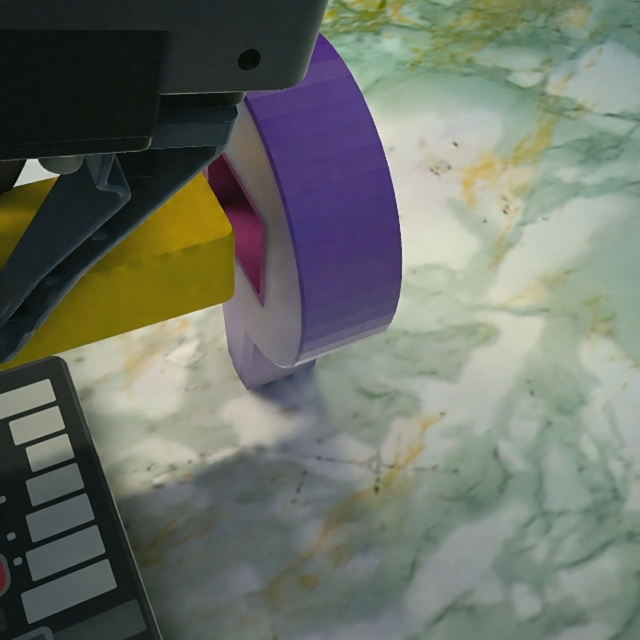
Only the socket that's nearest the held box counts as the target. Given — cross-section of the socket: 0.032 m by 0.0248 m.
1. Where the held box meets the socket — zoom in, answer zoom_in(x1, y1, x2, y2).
zoom_in(60, 70, 330, 340)
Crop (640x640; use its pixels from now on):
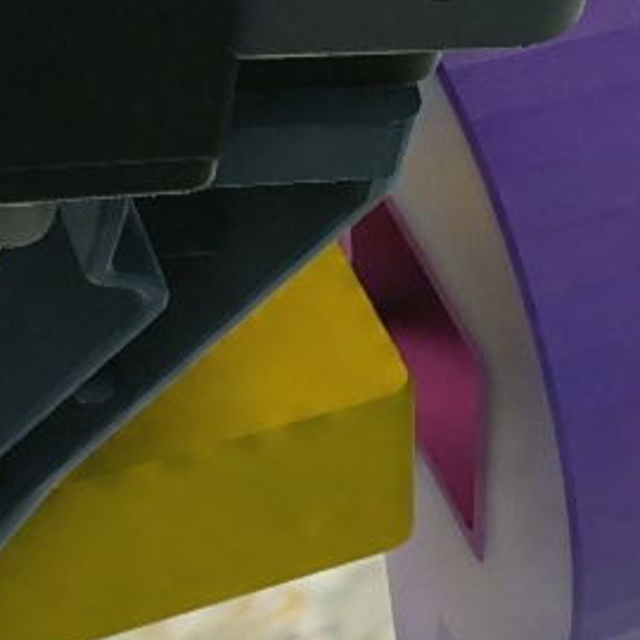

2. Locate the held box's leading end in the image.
[364, 361]

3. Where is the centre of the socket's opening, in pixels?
[410, 338]

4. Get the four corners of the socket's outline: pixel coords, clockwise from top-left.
[345, 133], [477, 363], [473, 538], [354, 317]

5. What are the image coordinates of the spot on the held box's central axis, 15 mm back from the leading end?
[208, 403]

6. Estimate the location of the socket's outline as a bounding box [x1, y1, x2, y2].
[345, 133, 477, 538]

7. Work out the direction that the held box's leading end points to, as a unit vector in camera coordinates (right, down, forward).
[0.90, -0.29, 0.32]

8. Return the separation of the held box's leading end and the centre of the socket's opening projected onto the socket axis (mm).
6.1

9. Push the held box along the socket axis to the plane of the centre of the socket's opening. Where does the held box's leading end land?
[424, 344]

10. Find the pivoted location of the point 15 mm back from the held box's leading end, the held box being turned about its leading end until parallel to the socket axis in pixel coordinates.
[208, 405]

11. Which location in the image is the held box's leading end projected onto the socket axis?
[350, 355]

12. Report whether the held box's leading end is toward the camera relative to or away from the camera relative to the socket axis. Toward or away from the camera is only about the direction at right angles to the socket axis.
toward

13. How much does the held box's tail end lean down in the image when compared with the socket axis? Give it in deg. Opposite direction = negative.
-0.9

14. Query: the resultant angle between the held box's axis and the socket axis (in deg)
1.1
